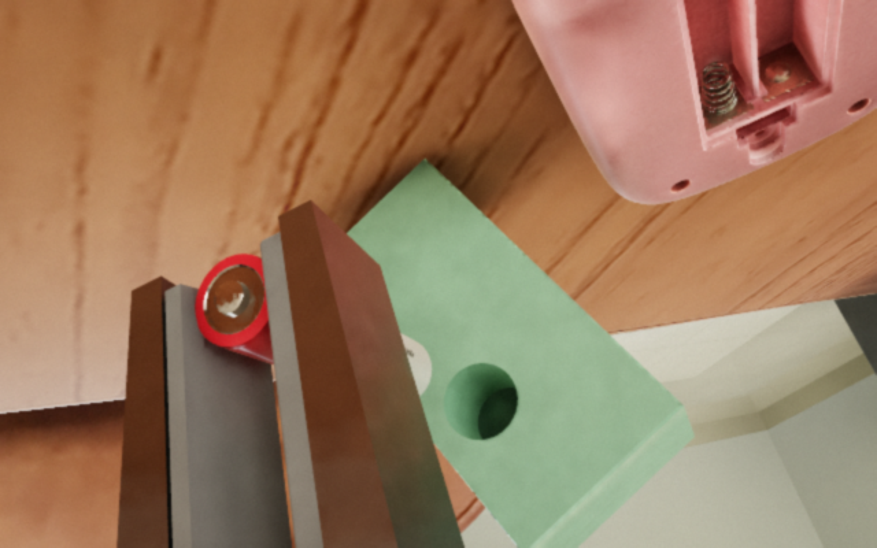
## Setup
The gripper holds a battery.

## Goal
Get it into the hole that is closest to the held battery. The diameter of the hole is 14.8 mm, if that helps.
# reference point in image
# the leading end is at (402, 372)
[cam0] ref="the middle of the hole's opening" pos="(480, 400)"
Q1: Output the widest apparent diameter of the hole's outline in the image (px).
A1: 78 px

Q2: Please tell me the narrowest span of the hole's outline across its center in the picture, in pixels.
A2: 73 px

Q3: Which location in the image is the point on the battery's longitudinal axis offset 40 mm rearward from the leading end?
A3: (251, 306)

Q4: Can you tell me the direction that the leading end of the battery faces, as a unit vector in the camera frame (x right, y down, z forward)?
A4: [0.37, 0.29, 0.89]

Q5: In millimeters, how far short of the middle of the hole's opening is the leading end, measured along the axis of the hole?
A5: 33.8 mm

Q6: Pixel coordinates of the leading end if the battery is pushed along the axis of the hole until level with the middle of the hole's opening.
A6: (469, 412)

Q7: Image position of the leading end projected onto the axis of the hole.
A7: (415, 357)

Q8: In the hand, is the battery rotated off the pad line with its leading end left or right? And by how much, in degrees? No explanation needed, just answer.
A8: 0°

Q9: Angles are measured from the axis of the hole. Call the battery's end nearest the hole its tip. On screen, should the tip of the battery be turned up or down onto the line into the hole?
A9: down

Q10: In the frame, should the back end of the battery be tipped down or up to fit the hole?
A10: up

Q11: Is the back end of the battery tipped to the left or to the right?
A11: left

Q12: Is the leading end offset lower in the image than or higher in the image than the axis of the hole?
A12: Lower

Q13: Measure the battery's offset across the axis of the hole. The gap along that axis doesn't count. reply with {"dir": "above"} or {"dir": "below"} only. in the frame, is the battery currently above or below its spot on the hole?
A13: {"dir": "below"}
